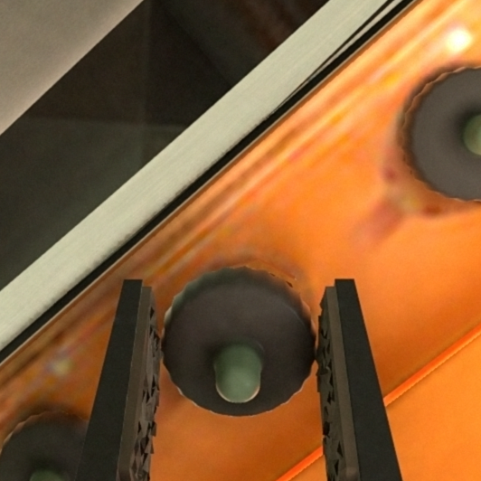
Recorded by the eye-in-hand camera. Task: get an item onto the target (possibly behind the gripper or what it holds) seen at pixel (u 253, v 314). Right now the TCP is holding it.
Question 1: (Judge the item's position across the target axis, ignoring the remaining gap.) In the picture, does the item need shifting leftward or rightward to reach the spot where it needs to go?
It needs shifting rightward.
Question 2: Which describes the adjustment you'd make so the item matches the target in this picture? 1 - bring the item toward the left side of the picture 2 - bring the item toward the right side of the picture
2
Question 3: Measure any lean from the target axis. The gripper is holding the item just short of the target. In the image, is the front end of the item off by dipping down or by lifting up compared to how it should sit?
up
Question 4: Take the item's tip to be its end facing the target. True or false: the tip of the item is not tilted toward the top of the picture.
False
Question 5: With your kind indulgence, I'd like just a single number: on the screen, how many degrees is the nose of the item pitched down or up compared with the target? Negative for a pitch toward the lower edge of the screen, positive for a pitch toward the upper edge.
+13.3°
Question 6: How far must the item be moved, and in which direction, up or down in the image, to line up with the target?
3.4 mm down
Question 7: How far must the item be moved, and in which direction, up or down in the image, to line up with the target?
3.4 mm down
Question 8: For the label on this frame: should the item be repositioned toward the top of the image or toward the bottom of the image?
Bottom
